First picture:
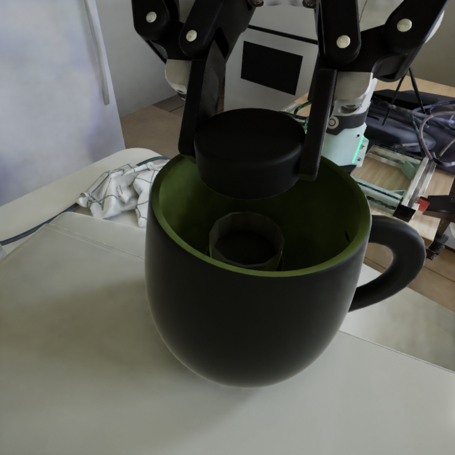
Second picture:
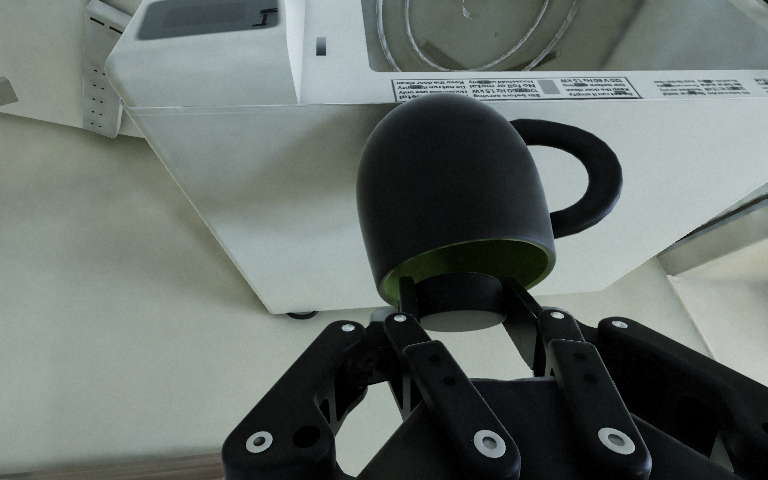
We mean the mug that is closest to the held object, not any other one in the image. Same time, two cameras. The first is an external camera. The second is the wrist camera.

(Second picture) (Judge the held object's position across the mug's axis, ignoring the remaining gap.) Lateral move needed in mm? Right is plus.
5 mm
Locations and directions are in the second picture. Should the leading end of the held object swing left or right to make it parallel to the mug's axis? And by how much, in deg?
Left, 6°
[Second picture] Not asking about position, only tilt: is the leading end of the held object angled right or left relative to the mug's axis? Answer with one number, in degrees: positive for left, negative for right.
-6
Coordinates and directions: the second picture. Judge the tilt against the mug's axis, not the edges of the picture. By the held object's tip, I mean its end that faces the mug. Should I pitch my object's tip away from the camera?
Yes.
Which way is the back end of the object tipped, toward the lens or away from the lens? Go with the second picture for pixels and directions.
Away from the lens
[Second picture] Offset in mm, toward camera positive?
8 mm
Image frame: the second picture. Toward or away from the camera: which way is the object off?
Toward the camera
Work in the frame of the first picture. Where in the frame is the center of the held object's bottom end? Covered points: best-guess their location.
(249,168)
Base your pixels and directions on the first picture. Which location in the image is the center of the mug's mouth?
(259,190)
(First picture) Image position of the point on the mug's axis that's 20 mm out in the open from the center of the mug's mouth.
(266,147)
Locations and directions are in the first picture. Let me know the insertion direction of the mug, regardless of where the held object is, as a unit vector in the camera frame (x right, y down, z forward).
[-0.06, 0.71, 0.70]
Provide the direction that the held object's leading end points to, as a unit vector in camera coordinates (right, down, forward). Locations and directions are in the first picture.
[0.05, 0.70, 0.71]
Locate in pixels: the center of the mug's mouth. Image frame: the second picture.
(463,282)
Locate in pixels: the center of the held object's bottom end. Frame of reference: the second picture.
(455,287)
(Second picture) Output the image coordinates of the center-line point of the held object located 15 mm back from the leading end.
(458,318)
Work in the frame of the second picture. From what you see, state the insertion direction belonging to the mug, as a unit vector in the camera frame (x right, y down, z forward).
[-0.09, -0.85, 0.52]
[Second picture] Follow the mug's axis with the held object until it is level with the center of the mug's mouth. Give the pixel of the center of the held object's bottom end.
(453,278)
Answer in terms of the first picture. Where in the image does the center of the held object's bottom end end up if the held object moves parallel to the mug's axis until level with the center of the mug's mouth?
(248,178)
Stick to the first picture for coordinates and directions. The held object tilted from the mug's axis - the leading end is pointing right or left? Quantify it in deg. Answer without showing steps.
Right, 6°
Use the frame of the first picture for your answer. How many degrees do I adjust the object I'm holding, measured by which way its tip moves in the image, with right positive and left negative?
-6°
